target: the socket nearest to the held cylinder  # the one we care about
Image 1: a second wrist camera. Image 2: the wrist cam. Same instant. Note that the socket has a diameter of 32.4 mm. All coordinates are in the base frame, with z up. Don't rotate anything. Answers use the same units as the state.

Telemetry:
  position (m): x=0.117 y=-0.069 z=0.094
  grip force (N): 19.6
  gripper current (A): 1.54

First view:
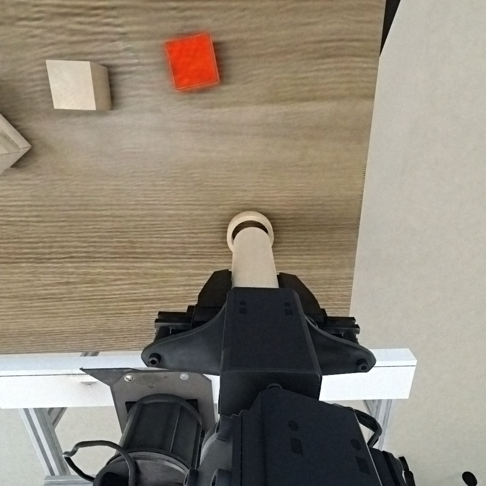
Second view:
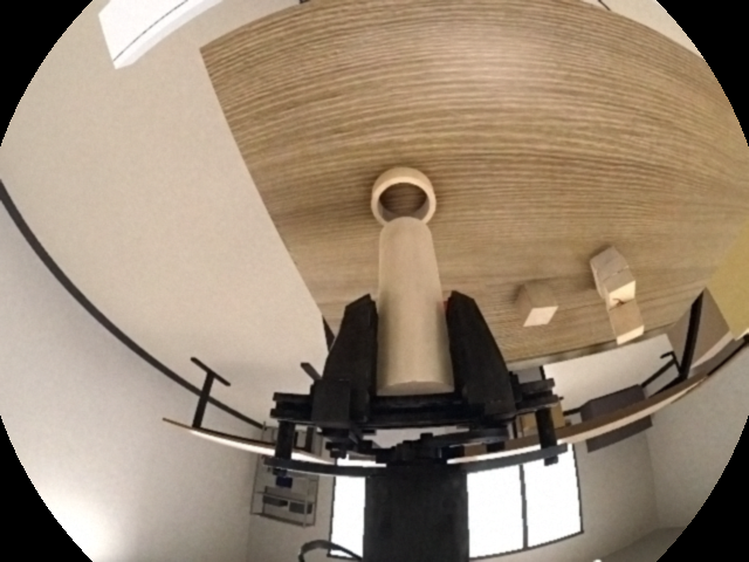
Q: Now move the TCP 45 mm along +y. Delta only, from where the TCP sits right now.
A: x=0.000 y=0.045 z=0.000

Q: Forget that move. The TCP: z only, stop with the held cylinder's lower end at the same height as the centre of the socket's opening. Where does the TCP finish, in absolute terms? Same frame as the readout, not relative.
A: x=0.117 y=-0.069 z=0.068

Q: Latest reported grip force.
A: 19.6 N
